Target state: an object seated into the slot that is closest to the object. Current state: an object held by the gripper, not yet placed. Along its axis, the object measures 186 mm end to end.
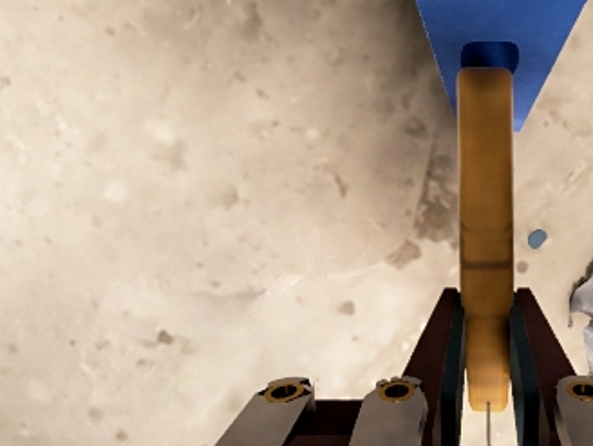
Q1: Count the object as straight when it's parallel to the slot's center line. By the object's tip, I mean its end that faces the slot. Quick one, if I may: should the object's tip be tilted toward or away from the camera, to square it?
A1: Toward
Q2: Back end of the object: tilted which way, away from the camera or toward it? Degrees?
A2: Toward the camera, 6°
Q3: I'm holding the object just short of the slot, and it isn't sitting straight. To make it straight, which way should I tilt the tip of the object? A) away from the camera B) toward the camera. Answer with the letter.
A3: B
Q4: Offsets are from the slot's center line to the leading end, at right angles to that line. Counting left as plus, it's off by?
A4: 2 mm
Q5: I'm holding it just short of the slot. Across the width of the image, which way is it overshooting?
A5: To the left.
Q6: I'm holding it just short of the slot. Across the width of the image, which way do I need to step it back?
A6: To the right.
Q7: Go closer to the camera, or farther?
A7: Farther.
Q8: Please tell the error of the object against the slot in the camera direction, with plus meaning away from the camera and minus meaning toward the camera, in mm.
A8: -4 mm
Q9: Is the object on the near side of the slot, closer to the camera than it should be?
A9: Yes
